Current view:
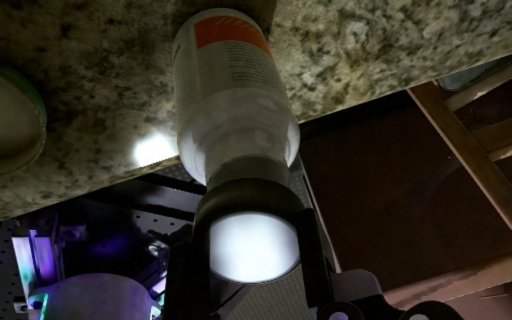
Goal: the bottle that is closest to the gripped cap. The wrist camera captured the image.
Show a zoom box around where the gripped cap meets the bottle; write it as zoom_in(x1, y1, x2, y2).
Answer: zoom_in(140, 100, 330, 290)
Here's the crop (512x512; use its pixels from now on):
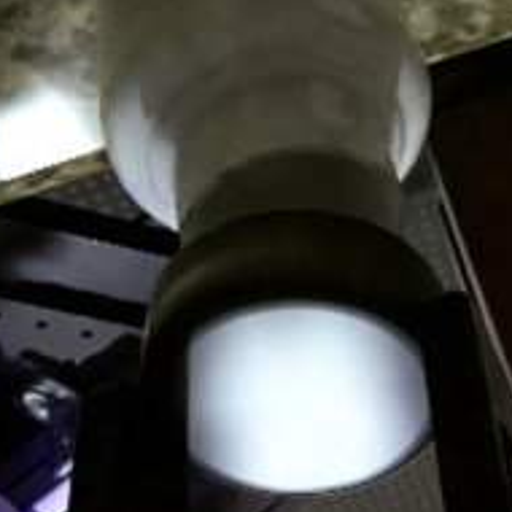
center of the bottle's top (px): (295, 232)
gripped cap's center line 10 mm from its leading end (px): (298, 377)
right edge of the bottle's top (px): (407, 207)
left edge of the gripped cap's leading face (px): (151, 338)
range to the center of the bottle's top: 16.5 cm
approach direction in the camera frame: [-0.17, -0.66, 0.73]
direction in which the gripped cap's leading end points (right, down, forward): [-0.01, -0.60, 0.80]
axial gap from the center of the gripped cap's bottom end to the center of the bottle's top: 11.1 mm
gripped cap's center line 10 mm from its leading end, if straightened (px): (310, 381)
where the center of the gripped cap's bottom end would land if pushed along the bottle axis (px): (285, 262)
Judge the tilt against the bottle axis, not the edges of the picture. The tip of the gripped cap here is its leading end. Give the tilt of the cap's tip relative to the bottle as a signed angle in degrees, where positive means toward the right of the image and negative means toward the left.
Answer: +8°
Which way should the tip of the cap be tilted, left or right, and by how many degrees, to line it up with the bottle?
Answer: Left, 8 degrees
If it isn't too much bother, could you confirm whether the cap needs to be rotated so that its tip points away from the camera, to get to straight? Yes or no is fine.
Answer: No
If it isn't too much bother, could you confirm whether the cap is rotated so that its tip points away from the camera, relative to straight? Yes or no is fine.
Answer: Yes
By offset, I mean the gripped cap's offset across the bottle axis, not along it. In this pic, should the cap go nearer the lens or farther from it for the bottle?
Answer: Nearer
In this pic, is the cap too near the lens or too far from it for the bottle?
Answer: Too far
